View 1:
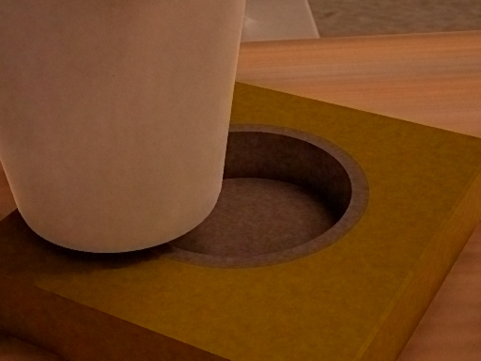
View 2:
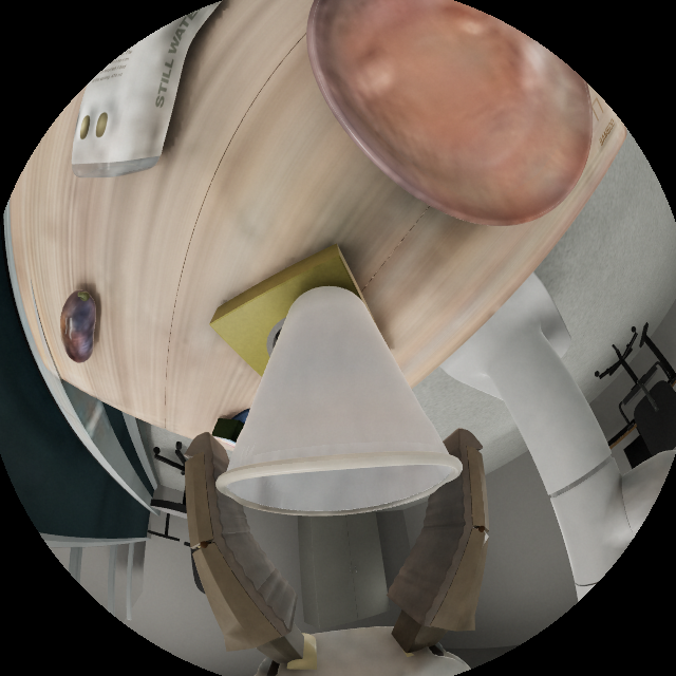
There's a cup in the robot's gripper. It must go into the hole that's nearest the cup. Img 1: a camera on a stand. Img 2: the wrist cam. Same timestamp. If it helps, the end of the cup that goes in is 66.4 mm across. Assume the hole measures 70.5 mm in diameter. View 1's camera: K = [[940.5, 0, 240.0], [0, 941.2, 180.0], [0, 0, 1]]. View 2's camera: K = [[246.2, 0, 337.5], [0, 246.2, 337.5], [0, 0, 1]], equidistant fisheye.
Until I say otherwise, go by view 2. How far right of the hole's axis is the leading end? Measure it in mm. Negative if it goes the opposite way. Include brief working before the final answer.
Leading end at [327, 320], hole at [313, 349]
Gap along the axis ≈ 5.6 mm
Pushed straight in, it lands at [327, 316]
Its miss has a component of 16.1 px right
Scale that way ≈ 1.21 px/mm
Offset = 16.1 / 1.21 = 13.3 mm
Answer: 13.3

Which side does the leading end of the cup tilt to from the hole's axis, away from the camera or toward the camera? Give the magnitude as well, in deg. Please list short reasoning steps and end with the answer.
If it were straight, the cup would be seen about 37° from end-on
It's seen about 38° from end-on
Its tail end leans 38 - 37 = 1° away from the camera, so its leading end points toward the camera
Answer: Toward, 1°

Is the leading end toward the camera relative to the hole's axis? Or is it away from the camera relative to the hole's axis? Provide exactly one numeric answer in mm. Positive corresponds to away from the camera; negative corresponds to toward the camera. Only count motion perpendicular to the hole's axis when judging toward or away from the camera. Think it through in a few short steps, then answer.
View 2: leading end at [327, 320], hole at [313, 349]
View 1: leading end at [120, 192], hole at [239, 187]
Let g be the gap along the axis, d the offset away from view 2's camera, and s the offset to the right in view 2
s ≈ 13.2 mm
In view 2 it looks -21.7 mm out along the axis: 0.69 g + 0.72 d - 0.03 s = -21.7
In view 1 it looks -36.3 mm across the axis (right is positive): 0.83 d - 0.55 s = -36.3
Solving: g = 5.6 mm, d = -35.0 mm
Answer: -35.0

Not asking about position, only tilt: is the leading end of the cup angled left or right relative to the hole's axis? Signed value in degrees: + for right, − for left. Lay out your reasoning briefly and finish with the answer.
Leading end at [327, 320]
50 mm back along its center line: [331, 370]
If it were straight, that would be at [332, 369]
The difference has a component of 1.0 px left
At about 1.63 px/mm, that's 1.0 / 1.63 = 0.6 mm
Its tail end leans asin(0.6 / 50) = 1° that way, so its leading end points right
Answer: 1
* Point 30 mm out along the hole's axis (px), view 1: [236, 103]
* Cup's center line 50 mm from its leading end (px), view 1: [104, 41]
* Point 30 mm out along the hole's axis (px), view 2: [313, 375]
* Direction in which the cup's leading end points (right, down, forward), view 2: [-0.08, -0.67, 0.74]
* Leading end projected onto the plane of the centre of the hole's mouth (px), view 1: [122, 207]

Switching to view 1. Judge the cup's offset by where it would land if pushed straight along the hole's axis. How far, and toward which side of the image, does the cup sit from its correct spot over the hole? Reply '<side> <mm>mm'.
left 36.8mm

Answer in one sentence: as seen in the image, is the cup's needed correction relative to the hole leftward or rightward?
Its needed correction is rightward.
